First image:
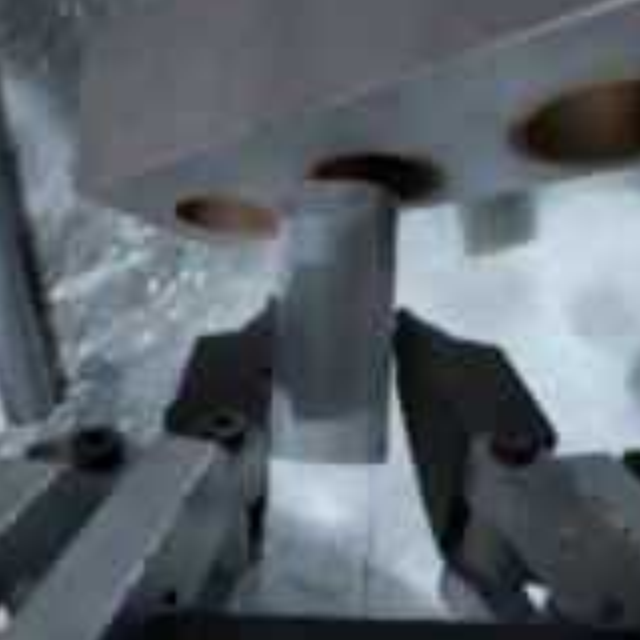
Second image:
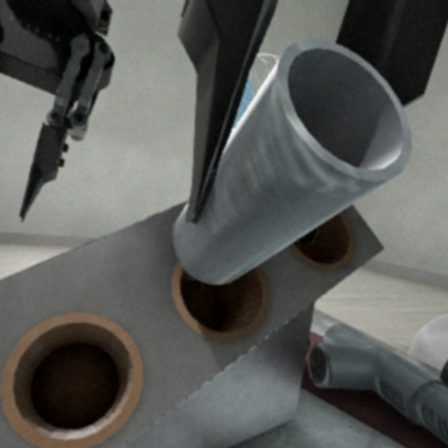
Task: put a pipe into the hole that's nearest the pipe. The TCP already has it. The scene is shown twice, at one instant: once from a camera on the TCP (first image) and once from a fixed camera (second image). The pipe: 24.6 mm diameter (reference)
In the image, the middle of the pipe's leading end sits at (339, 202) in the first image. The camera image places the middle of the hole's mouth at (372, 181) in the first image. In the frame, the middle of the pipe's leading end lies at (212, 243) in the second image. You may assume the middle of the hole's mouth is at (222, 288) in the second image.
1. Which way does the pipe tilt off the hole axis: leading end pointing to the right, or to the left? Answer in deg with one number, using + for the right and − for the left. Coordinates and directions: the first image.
-1.3
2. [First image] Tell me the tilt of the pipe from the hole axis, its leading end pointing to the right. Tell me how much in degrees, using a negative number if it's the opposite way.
-1.3
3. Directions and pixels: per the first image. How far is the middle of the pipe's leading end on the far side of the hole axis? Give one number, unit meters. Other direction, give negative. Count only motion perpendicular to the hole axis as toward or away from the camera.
-0.0100
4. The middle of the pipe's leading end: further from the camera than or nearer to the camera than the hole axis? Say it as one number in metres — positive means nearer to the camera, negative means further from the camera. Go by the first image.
0.0100
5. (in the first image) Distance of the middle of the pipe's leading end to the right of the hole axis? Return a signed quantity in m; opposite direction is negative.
-0.0067
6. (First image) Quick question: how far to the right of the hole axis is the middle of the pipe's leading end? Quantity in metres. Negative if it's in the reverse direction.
-0.0067
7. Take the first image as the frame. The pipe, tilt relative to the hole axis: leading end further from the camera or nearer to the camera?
Nearer
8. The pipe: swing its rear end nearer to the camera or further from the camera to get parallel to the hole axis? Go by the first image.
Nearer
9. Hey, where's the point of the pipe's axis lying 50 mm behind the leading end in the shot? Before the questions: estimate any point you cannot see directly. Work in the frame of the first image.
(329, 442)
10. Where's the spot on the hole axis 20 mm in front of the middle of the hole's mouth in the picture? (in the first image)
(366, 269)
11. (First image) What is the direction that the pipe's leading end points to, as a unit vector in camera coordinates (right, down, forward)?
[0.04, -1.00, 0.00]
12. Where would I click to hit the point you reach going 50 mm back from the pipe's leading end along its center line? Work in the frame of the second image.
(333, 122)
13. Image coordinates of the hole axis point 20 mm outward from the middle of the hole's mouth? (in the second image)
(252, 264)
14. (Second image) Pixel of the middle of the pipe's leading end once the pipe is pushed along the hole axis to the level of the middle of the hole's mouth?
(202, 255)
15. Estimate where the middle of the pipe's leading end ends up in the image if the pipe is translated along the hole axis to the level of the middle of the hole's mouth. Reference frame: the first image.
(342, 160)
